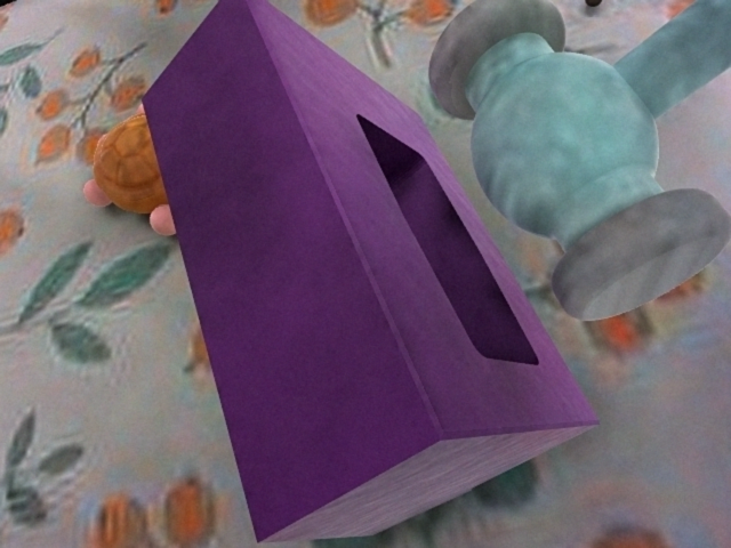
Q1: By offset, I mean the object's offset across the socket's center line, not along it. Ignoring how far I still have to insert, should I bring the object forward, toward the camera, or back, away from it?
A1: I should bring it back.
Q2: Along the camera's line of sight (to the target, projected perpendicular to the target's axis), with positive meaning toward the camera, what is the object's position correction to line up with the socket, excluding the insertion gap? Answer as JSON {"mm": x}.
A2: {"mm": -4.3}
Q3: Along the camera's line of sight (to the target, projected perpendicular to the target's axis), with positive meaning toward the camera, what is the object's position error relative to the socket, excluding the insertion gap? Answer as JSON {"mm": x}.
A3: {"mm": 4.3}
